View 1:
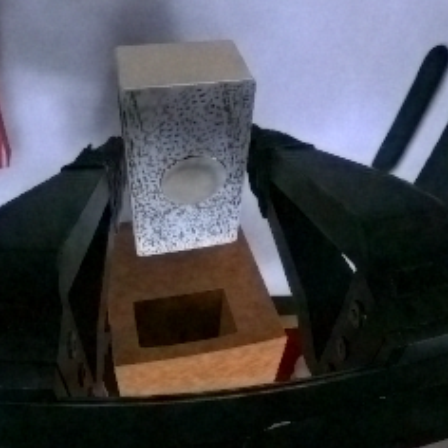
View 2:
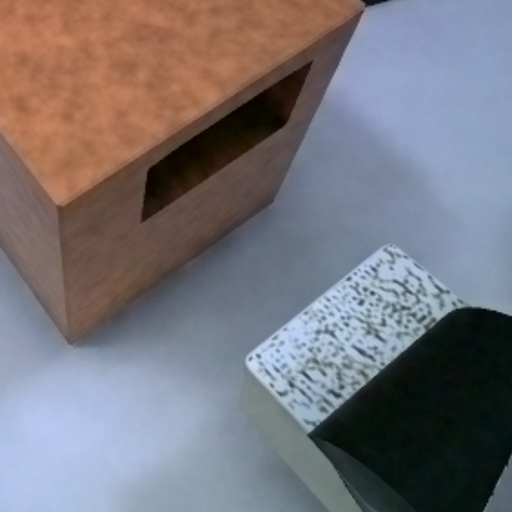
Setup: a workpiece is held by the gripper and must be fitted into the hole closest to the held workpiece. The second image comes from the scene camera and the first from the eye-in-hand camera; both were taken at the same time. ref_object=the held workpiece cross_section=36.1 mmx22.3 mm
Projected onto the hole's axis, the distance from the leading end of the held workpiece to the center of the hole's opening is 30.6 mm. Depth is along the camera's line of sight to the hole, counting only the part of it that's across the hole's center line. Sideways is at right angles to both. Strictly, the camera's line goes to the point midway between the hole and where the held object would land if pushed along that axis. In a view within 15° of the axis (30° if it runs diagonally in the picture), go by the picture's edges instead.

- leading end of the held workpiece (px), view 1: (182, 226)
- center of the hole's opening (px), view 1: (183, 318)
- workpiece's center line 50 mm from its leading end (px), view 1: (181, 124)
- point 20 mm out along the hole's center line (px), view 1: (184, 286)
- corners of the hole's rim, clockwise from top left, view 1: (132, 301), (223, 287), (238, 333), (139, 349)
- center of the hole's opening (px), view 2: (224, 143)
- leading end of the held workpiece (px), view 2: (309, 323)
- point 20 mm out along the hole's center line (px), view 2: (305, 227)
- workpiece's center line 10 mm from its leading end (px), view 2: (354, 366)
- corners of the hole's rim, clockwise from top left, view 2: (148, 166), (315, 56), (286, 124), (140, 224)
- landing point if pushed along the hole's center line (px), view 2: (197, 199)
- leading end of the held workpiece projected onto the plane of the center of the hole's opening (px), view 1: (182, 279)

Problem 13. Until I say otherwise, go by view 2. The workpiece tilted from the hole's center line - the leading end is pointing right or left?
left

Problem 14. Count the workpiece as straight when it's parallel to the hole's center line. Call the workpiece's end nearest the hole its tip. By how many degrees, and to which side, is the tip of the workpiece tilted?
5° to the left

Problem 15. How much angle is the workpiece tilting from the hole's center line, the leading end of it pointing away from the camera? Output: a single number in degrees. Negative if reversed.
8

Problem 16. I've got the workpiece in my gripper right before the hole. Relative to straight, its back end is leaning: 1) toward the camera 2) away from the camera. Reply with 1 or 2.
1

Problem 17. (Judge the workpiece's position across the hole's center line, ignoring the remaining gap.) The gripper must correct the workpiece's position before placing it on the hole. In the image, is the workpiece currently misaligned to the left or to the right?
To the left

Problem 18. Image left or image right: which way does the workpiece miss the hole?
Image left

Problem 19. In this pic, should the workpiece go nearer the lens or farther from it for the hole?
Nearer

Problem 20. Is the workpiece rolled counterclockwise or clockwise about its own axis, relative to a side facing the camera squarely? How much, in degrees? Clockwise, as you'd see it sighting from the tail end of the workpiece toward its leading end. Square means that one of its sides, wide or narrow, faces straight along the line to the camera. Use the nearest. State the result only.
clockwise, 23 degrees
